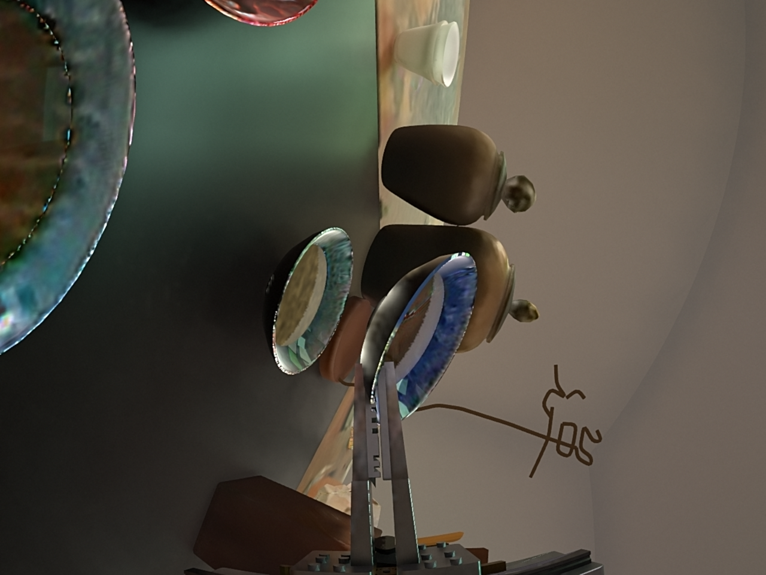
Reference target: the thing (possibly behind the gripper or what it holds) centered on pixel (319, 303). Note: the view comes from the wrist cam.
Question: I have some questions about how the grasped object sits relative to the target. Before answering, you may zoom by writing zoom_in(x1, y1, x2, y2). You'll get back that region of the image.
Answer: zoom_in(160, 150, 510, 500)
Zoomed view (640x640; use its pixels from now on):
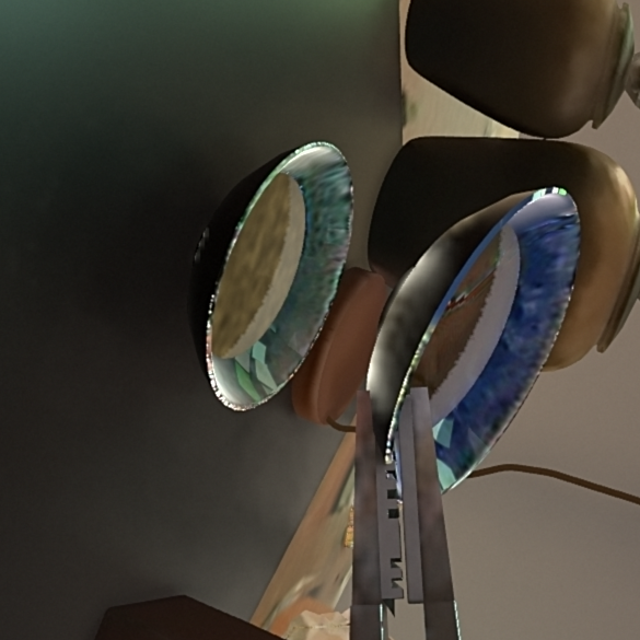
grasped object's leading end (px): (412, 310)
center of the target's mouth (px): (291, 280)
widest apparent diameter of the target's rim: 267 px
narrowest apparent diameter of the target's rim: 109 px
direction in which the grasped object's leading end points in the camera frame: [-0.78, -0.36, 0.50]
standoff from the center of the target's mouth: 41.4 mm
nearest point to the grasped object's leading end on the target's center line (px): (418, 326)
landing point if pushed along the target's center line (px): (276, 261)

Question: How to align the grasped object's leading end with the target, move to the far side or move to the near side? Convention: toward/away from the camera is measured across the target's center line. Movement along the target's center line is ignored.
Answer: far side

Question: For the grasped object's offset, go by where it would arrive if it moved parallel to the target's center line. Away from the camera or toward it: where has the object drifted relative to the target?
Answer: Toward it

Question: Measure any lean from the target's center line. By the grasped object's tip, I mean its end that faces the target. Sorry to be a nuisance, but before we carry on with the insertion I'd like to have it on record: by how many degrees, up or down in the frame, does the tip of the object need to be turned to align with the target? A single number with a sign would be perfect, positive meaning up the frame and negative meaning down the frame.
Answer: -7.4°

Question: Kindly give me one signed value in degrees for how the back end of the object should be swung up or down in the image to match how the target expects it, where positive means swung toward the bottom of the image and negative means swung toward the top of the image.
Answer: -7.4°

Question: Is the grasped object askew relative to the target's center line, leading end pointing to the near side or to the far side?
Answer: far side

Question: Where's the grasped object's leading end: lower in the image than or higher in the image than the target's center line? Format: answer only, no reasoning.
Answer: higher

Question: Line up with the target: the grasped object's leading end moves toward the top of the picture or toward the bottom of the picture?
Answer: down
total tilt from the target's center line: 17.3°
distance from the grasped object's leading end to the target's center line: 15.2 mm
